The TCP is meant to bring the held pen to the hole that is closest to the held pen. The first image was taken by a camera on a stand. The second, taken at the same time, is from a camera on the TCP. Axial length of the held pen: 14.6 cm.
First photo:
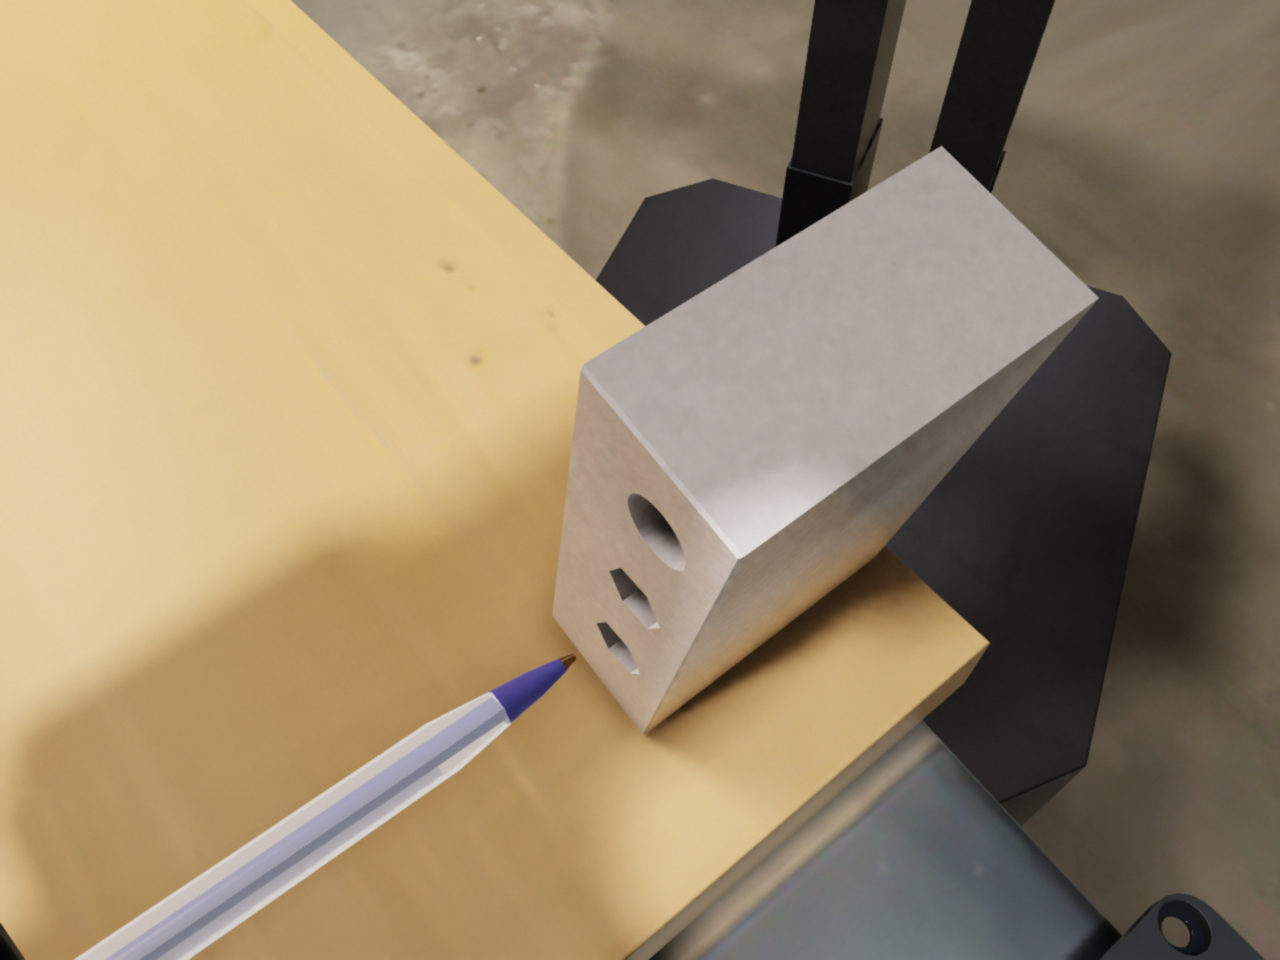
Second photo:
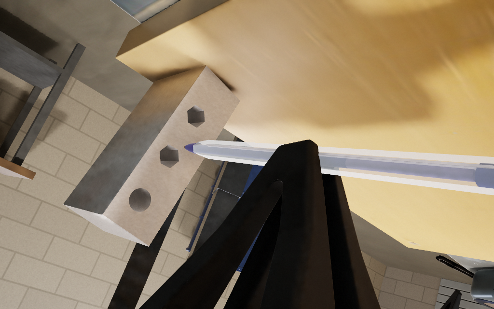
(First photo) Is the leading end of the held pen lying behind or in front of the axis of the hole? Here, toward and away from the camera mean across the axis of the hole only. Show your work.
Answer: The first photo: leading end at (575, 655), hole at (634, 599)
The second photo: leading end at (184, 147), hole at (169, 156)
Let g be the gap along the axis, d the offset away from the first photo's camera, and s the offset downward in the first photo
s ≈ 1.7 mm
In the first photo it looks 11.4 mm out along the axis: 0.96 g + 0.27 d = 11.4
In the second photo it looks -4.2 mm across the axis (down is positive): -0.66 d - 0.75 s = -4.2
Solving: g = 10.6 mm, d = 4.4 mm
=> behind
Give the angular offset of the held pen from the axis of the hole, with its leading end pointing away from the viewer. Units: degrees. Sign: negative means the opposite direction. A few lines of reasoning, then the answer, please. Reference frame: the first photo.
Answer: Leading end at (575, 655)
50 mm back along its center line: (249, 878)
If it were straight, that would be at (256, 885)
The difference has a component of 4.3 px toward the viewer
At about 1.11 px/mm, that's 4.3 / 1.11 = 3.9 mm
Its tail end leans asin(3.9 / 50) = 4° that way, so its leading end points away from the viewer
=> +4
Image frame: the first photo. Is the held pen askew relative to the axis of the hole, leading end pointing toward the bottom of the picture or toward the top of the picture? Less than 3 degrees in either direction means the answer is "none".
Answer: none
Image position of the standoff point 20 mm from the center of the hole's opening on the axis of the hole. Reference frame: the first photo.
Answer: (517, 682)
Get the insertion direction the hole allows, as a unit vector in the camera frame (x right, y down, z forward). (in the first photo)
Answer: [0.78, -0.52, 0.33]
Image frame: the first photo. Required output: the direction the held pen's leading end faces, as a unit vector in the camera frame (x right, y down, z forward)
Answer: [0.78, -0.48, 0.40]
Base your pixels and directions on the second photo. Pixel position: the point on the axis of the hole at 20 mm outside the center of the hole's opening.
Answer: (190, 156)
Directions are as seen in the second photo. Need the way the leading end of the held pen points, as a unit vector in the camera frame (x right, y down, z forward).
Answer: [-0.59, -0.06, 0.81]
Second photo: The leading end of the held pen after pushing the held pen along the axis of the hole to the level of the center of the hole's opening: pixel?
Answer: (173, 147)
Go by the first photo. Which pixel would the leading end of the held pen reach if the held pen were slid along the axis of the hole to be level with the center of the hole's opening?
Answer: (634, 613)
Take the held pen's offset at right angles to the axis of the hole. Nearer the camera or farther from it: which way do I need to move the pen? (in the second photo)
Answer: Nearer the camera.
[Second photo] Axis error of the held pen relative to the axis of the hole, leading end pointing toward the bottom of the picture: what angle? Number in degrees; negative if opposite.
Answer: -4
